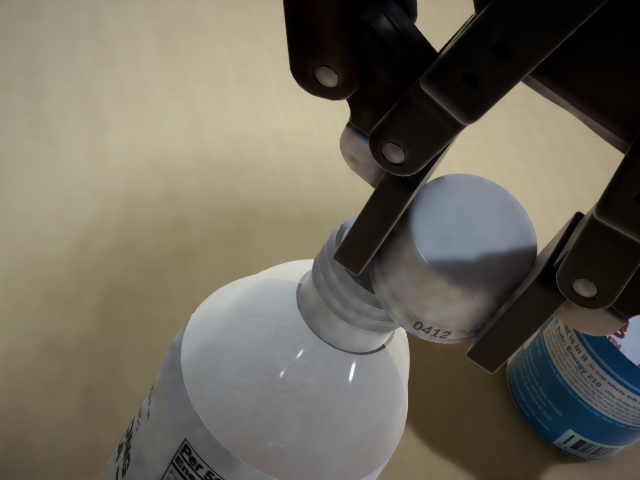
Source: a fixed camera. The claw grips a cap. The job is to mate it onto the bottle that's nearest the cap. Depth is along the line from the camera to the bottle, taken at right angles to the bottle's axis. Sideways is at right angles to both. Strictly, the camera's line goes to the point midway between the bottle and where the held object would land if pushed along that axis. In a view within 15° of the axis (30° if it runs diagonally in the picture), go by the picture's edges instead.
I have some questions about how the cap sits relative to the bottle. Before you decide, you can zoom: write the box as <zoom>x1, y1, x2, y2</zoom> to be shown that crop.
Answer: <zoom>210, 140, 550, 480</zoom>
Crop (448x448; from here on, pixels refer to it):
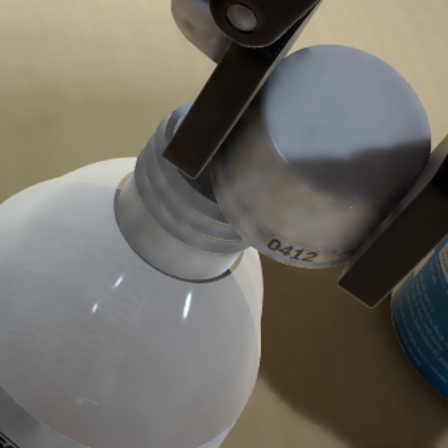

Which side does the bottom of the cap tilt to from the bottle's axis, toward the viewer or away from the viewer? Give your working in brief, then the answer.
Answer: Bottom at (298, 182)
20 mm back along its center line: (341, 129)
If it were straight, that would be at (356, 110)
The difference has a component of 20.8 px toward the viewer
At about 3.77 px/mm, that's 20.8 / 3.77 = 5.5 mm
Its top leans asin(5.5 / 20) = 16° that way, so its bottom points away from the viewer
Answer: Away
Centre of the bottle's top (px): (229, 154)
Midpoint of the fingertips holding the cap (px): (289, 195)
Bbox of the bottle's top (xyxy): [165, 99, 291, 212]
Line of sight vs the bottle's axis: 48°
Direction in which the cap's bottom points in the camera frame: [-0.25, 0.46, 0.85]
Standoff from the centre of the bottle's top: 4.9 mm
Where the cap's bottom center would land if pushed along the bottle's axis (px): (285, 198)
